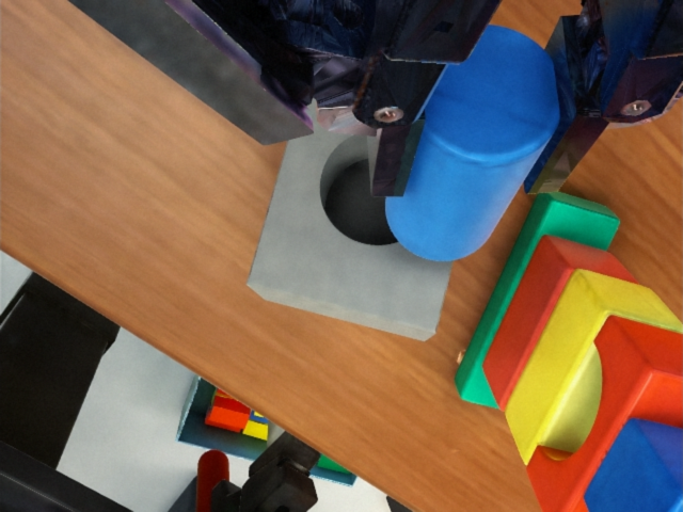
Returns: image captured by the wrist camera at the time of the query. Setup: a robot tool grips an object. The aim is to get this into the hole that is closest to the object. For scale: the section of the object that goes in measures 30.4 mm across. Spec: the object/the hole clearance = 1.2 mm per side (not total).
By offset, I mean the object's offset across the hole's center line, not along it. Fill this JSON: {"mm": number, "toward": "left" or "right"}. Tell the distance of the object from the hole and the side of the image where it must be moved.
{"mm": 16.3, "toward": "left"}
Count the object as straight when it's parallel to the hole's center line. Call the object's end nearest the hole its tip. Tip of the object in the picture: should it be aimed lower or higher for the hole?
higher
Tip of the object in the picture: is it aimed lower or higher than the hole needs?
lower
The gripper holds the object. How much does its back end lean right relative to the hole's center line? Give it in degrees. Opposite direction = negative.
+3
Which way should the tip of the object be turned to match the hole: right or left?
Right
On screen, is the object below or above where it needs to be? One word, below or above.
below
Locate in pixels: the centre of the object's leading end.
(440, 208)
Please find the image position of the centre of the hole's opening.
(378, 186)
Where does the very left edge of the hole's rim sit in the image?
(318, 186)
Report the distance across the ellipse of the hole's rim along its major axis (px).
119 px
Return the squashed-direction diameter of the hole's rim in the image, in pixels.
115 px
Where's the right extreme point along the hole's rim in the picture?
(439, 185)
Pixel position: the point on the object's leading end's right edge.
(497, 209)
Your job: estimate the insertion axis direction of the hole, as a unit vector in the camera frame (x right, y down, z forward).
[0.03, 0.17, 0.99]
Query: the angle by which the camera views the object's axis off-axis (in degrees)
23°
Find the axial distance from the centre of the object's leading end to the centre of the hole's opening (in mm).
3.6 mm
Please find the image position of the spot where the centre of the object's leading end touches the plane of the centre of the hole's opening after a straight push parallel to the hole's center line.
(439, 211)
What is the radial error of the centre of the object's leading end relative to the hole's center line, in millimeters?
17.8 mm
